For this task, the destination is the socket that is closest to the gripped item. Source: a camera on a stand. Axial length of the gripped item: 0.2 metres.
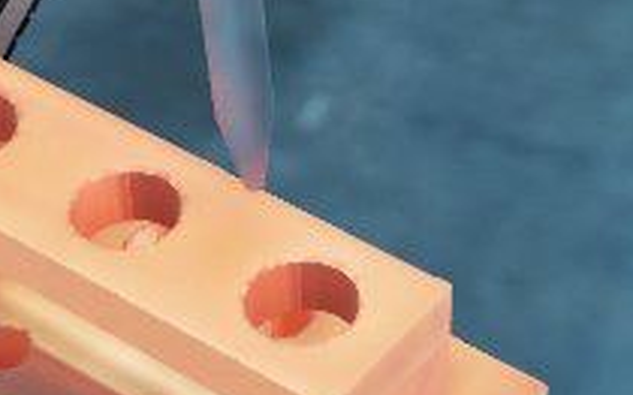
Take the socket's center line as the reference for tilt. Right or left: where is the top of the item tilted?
left

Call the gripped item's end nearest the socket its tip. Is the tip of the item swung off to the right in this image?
Yes.

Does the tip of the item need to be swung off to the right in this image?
No.

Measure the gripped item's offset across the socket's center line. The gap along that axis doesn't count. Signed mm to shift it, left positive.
-4.4 mm
